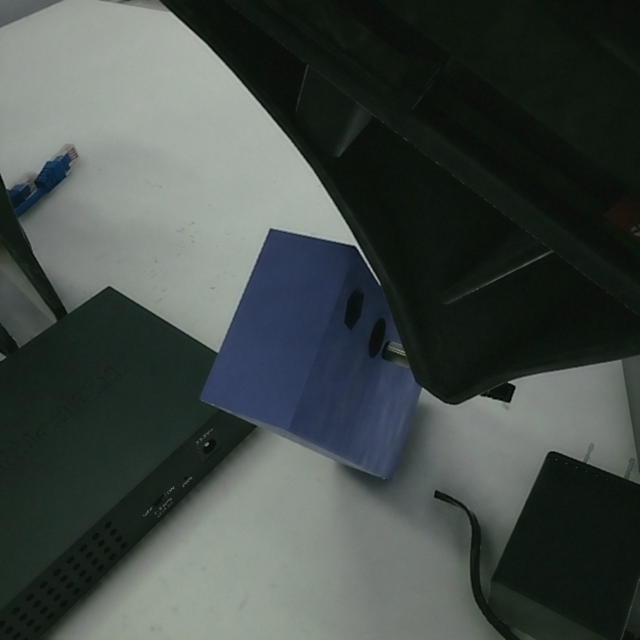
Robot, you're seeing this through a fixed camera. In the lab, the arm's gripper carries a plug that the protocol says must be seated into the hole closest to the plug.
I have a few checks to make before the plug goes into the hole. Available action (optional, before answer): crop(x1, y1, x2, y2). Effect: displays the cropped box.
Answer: crop(300, 300, 410, 410)
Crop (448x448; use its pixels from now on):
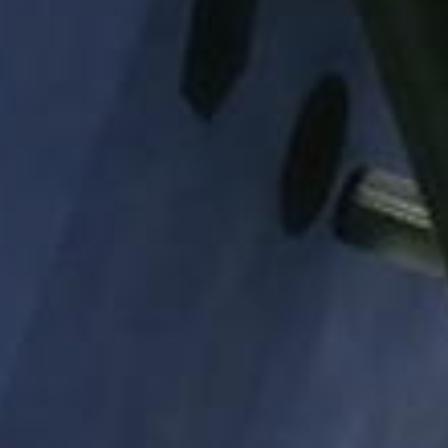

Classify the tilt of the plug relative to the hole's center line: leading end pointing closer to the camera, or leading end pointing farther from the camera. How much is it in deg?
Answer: Closer, 4°

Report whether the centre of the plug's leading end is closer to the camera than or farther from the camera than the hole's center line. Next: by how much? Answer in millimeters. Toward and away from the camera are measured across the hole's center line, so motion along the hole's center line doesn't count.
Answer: Closer, 1.4 mm

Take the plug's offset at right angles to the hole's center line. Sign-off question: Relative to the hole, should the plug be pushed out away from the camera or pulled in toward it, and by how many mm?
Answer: Out away from the camera, 1.4 mm

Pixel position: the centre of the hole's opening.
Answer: [315, 153]

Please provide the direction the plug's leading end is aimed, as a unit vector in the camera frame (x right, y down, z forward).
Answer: [-0.89, -0.31, 0.34]

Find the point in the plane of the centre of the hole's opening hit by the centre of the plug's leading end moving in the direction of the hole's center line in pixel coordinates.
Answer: [299, 188]

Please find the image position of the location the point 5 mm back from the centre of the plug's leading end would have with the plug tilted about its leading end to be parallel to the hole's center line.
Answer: [414, 220]
